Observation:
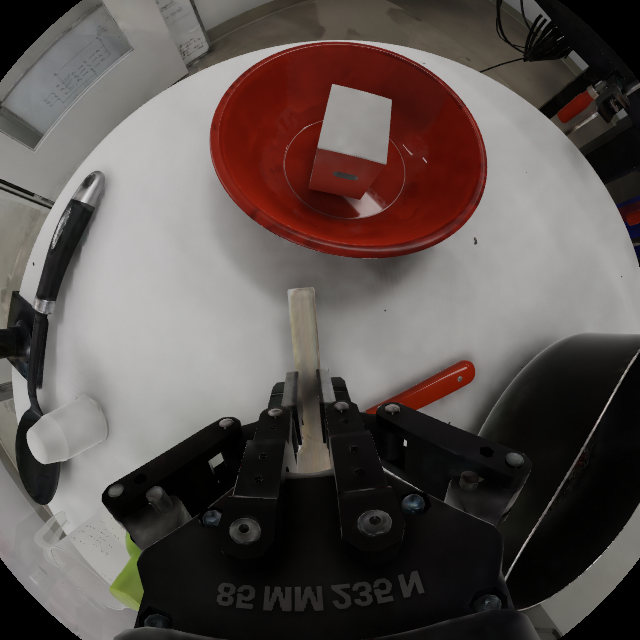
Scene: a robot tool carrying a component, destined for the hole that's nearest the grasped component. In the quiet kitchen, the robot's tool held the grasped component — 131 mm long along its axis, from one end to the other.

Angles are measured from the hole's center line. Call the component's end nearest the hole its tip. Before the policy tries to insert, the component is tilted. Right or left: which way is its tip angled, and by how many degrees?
Left, 14.5 degrees
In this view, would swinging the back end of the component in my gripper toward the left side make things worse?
No
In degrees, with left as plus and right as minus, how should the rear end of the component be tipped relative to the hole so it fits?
+14.5°
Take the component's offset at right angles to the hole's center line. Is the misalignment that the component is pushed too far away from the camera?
No
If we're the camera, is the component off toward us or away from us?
toward us
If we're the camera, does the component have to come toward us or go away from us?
away from us
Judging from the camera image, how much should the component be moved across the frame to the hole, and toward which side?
13.3 mm toward the right
